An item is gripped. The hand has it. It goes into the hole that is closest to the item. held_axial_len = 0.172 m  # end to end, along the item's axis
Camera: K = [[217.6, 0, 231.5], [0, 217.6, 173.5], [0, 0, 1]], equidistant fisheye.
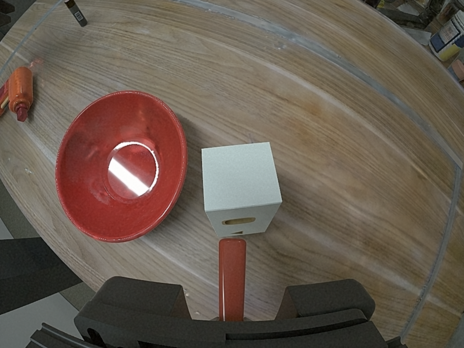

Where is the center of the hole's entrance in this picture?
(238,221)

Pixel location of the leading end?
(232,238)

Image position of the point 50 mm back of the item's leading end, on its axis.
(231,306)

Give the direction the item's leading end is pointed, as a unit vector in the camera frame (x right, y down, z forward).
[0.02, -0.87, 0.49]

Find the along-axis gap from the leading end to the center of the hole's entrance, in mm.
13.0 mm

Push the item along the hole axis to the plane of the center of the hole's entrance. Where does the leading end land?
(230,222)

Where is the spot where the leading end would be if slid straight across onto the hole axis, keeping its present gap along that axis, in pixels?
(240,238)

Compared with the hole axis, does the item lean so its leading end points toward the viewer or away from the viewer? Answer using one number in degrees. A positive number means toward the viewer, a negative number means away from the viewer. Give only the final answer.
-3

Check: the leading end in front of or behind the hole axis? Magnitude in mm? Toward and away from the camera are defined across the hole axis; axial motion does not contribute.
Hard to tell from this view: somewhere between 4.0 mm in front and 10.0 mm behind. A closer look or another angle would help.

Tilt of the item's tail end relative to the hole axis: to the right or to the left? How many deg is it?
left, 7 deg

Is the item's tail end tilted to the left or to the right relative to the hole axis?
left
